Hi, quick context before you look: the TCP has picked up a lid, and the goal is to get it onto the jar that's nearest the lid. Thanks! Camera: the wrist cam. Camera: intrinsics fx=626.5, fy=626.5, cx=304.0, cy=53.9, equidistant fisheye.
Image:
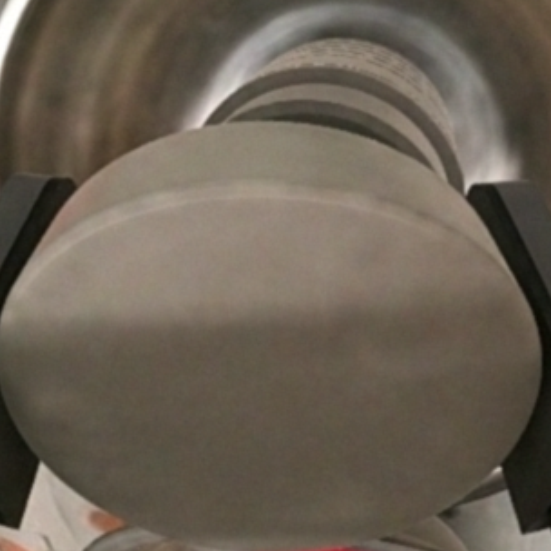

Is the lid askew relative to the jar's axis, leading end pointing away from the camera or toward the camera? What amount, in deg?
toward, 3°
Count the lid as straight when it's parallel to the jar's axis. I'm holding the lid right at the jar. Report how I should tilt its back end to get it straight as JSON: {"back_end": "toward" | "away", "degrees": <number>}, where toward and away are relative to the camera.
{"back_end": "toward", "degrees": 3}
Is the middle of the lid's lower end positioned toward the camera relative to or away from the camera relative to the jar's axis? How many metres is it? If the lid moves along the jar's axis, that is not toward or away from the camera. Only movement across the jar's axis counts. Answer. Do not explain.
toward, 0.0019 m
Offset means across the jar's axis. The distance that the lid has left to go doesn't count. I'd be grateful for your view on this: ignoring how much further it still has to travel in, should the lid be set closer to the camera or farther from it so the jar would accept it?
farther
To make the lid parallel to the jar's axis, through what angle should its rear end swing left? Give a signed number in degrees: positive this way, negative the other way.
13
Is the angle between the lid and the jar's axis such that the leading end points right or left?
left
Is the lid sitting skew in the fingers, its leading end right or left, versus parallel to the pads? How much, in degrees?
0°
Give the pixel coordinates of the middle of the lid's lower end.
(268,342)
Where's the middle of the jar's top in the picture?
(309,239)
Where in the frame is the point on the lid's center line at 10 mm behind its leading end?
(267,411)
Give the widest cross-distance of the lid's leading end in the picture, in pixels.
471 px
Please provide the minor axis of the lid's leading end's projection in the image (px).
358 px
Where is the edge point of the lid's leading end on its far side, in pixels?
(215,474)
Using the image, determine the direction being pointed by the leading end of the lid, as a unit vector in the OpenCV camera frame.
[-0.03, -0.27, 0.96]
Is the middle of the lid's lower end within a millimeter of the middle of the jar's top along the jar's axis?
no
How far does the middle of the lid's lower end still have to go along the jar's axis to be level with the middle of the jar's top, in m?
0.0294 m
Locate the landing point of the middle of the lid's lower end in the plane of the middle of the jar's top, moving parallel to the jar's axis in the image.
(311,228)
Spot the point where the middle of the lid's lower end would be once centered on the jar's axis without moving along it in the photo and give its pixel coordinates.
(265,355)
